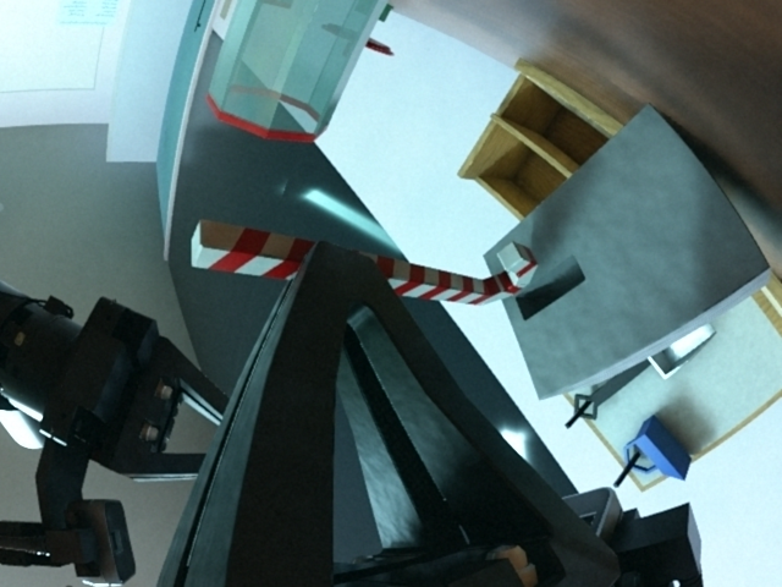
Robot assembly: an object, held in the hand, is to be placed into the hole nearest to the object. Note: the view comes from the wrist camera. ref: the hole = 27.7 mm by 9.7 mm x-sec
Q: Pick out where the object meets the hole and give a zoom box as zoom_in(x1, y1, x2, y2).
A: zoom_in(210, 140, 640, 570)
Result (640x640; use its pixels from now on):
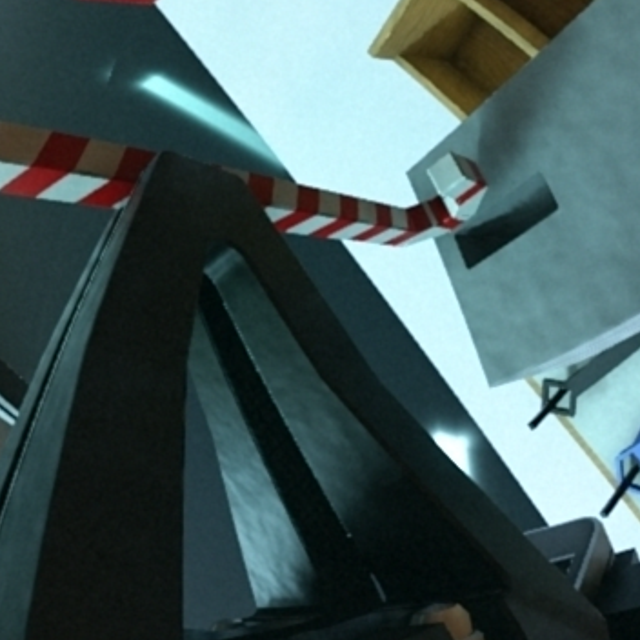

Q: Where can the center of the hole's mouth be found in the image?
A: (503, 222)

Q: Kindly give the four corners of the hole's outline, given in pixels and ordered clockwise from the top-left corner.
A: (452, 235), (540, 169), (560, 208), (467, 271)

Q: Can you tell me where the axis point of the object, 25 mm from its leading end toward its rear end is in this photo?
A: (394, 194)

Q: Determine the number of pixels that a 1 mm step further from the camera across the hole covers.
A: 3.7

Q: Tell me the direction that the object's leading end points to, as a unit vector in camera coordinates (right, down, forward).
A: [0.73, 0.10, 0.67]

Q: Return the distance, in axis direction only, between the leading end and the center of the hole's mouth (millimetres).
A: 5.7 mm

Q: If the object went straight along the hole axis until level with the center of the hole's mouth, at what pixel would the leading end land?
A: (471, 213)

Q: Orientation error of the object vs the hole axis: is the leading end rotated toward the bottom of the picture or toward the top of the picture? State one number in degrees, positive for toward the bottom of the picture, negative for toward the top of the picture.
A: 4

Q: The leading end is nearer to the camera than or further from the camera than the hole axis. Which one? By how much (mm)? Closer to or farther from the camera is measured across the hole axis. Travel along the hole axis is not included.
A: Further, 9.3 mm

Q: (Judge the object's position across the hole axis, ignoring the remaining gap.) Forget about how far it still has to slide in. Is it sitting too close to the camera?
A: No

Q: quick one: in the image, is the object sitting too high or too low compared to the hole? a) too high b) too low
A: a

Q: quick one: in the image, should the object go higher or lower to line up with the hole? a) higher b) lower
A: b

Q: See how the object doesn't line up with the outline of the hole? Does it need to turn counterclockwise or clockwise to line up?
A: clockwise

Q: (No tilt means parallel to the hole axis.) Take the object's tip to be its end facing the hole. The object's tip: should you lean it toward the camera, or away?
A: toward

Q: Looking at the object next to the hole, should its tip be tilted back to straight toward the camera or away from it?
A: Its tip should be tilted back toward the camera.

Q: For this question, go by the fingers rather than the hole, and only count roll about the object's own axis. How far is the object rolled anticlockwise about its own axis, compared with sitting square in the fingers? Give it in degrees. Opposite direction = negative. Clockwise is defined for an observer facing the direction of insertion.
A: 2
